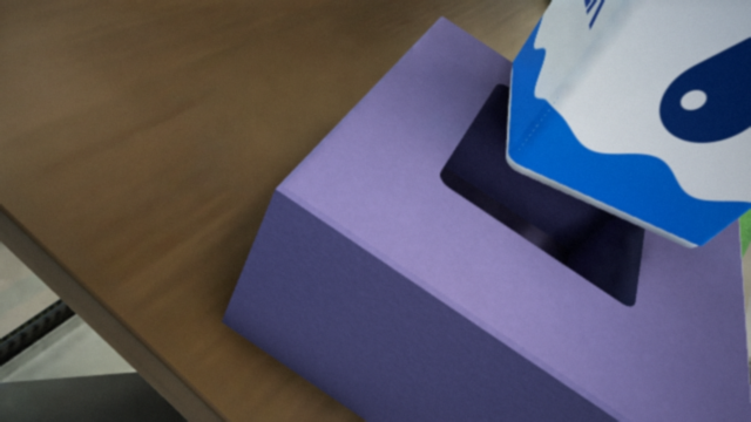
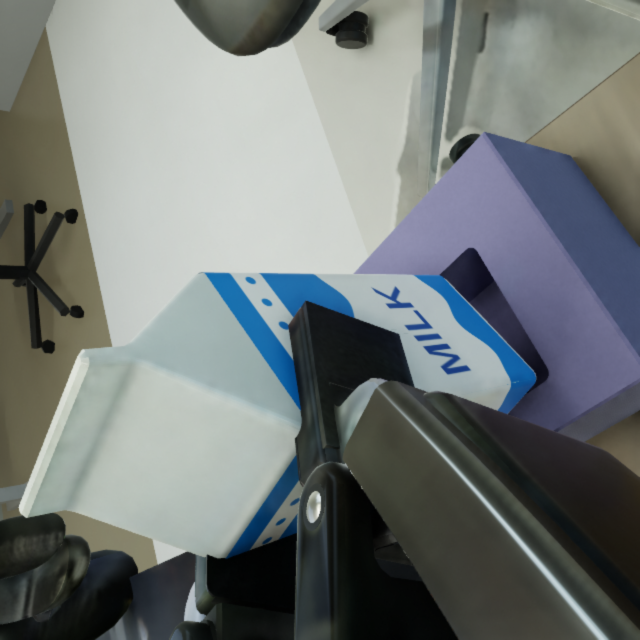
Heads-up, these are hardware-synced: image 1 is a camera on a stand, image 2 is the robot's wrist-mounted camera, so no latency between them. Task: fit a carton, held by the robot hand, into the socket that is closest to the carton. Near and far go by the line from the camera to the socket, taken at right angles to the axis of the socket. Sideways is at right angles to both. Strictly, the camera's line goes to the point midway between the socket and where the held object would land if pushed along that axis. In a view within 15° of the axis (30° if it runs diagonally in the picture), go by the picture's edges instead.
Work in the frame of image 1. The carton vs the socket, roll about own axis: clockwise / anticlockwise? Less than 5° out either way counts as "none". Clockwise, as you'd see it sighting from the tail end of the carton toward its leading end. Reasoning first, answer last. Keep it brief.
Across its leading end, its midline runs from [504, 113] to [668, 190]
Matched to the socket, that would run from [507, 103] to [670, 202]
So it's rolled about 13° anticlockwise
Answer: anticlockwise

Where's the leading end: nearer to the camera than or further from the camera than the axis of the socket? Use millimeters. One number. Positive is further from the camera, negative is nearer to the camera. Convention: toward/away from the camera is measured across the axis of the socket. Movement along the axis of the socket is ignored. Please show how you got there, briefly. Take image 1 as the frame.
Image 1: leading end at [587, 152], socket at [557, 180]
Image 2: leading end at [450, 373], socket at [457, 350]
Let g be the gap along the axis, d the offset away from image 1's camera, and s the offset to the right in image 1
s ≈ 0.5 mm
In image 1 it looks 8.0 mm out along the axis: 0.84 g + 0.53 d = 8.0
In image 2 it looks 6.1 mm across the axis (down is positive): 0.97 d + 0.24 s = 6.1
Solving: g = 5.6 mm, d = 6.2 mm
Answer: 6.2

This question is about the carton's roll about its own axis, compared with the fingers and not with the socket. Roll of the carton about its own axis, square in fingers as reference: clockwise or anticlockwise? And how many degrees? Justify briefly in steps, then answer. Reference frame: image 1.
Across its leading end, its midline runs from [504, 113] to [668, 190]
Square in the fingers, that would run from [504, 110] to [669, 193]
So it's rolled about 4° anticlockwise
Answer: anticlockwise, 4°

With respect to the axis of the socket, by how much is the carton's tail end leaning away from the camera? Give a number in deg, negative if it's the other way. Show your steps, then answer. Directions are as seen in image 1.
If it were straight, the carton would be seen about 61° from end-on
It's seen about 64° from end-on
Its tail end leans 64 - 61 = 3° further from the camera, so its leading end points nearer to the camera
Answer: 3

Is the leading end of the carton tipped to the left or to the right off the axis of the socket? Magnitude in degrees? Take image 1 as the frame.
right, 3°
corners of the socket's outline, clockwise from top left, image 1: [497, 79], [651, 181], [634, 312], [436, 179]
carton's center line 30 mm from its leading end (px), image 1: [702, 21]
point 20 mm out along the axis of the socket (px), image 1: [627, 108]
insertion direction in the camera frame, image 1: [-0.38, 0.59, 0.72]
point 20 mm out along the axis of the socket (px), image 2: [408, 354]
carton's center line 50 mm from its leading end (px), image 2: [315, 396]
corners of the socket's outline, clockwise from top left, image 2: [381, 329], [472, 243], [554, 376], [443, 451]
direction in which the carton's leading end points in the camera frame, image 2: [0.71, -0.04, 0.70]
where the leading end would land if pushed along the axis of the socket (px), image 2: [462, 372]
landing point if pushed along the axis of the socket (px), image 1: [570, 170]
